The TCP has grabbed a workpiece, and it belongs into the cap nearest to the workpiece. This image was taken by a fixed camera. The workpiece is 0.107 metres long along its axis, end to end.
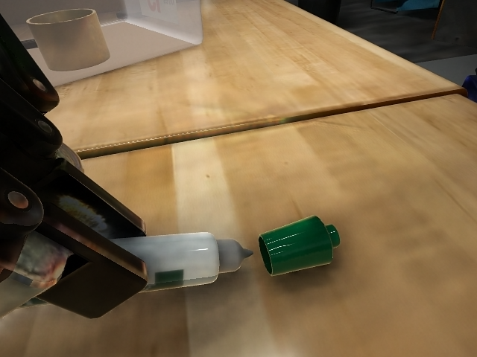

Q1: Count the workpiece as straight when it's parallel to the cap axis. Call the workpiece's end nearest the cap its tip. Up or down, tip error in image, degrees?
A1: Down 9°

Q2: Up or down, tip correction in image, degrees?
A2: Up 9°

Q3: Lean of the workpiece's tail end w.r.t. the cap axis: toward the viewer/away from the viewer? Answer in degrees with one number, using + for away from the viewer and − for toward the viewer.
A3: -12

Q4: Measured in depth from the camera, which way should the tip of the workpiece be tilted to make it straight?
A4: Toward the camera

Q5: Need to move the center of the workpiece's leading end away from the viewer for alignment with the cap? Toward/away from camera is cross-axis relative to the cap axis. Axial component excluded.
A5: no
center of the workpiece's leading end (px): (252,252)
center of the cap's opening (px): (265,255)
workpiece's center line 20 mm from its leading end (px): (199,258)
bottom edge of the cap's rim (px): (270,274)
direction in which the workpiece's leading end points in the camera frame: [0.94, -0.02, 0.33]
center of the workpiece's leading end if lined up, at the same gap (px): (256,257)
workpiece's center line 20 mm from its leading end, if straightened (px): (199,267)
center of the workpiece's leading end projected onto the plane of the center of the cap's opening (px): (261,250)
